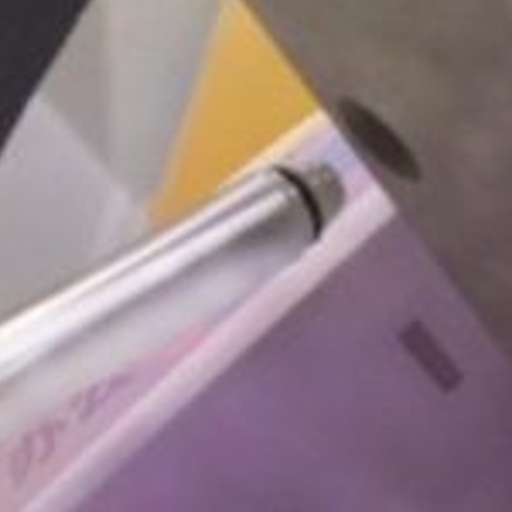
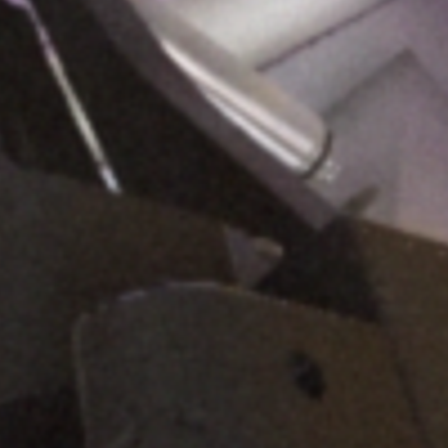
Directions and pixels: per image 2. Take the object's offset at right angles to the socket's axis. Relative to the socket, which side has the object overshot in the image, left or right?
Right
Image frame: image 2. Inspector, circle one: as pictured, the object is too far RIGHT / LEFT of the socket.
Right
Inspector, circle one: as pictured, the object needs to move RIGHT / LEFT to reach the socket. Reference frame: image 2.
Left
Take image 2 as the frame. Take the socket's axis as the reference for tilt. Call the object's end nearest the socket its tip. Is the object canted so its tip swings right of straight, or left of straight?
Right
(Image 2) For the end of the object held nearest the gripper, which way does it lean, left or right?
left
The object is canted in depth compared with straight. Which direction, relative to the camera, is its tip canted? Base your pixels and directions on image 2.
Away from the camera
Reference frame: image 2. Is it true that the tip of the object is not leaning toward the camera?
Yes
